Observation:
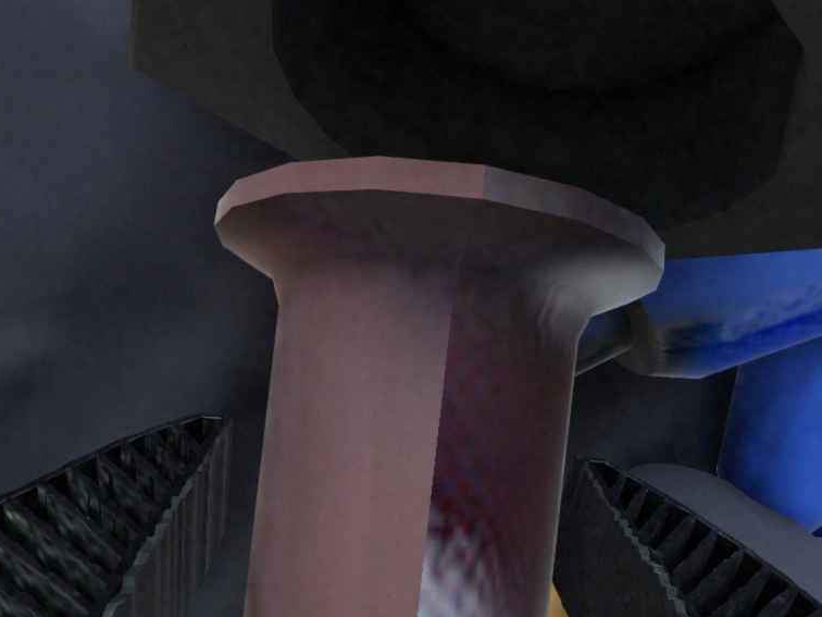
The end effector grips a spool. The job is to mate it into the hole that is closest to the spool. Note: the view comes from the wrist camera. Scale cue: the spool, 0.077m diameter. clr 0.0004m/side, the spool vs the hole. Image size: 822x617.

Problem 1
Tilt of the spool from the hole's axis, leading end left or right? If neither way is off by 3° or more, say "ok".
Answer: Left
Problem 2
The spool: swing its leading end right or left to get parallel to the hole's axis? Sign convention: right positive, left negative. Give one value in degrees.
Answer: 11.1
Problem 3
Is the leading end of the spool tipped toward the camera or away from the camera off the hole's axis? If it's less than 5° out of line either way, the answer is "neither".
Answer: neither
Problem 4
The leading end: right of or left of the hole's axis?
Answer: Left
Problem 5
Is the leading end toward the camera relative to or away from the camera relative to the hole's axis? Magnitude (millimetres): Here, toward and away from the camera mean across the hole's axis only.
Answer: 16.3 mm away
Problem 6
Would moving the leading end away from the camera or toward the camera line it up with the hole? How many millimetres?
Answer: 16.3 mm toward
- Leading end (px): (434, 254)
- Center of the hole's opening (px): (503, 131)
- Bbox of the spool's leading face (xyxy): [218, 159, 660, 298]
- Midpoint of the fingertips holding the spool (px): (398, 476)
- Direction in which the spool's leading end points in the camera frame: [0.12, -0.98, 0.15]
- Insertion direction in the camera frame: [0.31, -0.94, 0.16]
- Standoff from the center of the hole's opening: 18.5 mm
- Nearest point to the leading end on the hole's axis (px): (470, 234)
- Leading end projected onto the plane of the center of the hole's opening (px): (462, 167)
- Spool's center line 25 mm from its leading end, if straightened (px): (392, 380)
